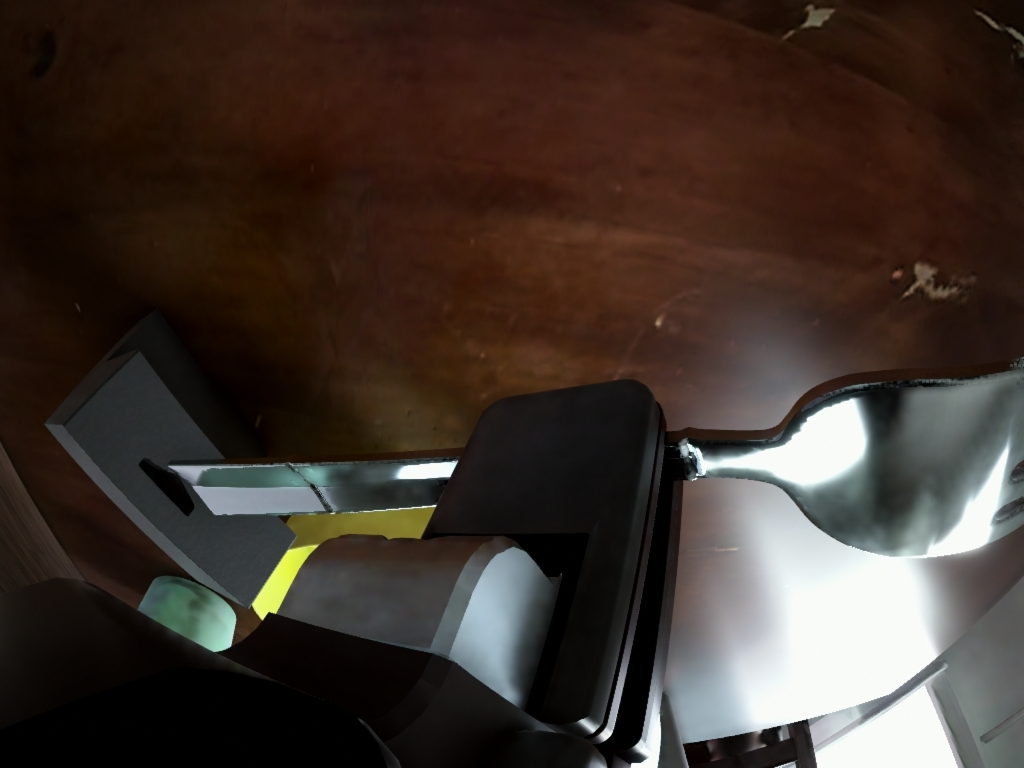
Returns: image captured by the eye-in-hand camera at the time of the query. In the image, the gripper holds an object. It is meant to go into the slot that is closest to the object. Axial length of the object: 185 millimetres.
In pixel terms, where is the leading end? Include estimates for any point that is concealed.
(192, 486)

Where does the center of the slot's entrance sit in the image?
(170, 483)

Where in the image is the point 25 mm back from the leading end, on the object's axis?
(241, 486)

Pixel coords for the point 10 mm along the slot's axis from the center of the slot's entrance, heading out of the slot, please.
(183, 486)

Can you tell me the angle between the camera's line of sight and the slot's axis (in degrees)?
22

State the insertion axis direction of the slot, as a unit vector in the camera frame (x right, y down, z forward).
[-0.86, 0.06, 0.51]

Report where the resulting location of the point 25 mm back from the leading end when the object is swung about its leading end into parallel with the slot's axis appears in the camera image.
(239, 497)

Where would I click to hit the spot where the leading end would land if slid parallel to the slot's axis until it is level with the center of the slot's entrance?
(160, 478)

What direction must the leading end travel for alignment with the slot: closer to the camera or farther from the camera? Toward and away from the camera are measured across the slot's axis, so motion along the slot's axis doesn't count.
farther

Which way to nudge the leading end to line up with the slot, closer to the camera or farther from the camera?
farther

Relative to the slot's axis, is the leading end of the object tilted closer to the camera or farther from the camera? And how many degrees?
0 deg

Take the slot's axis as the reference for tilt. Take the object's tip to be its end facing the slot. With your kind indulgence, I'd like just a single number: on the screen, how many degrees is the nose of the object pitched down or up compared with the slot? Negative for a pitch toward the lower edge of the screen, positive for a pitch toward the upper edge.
-6°
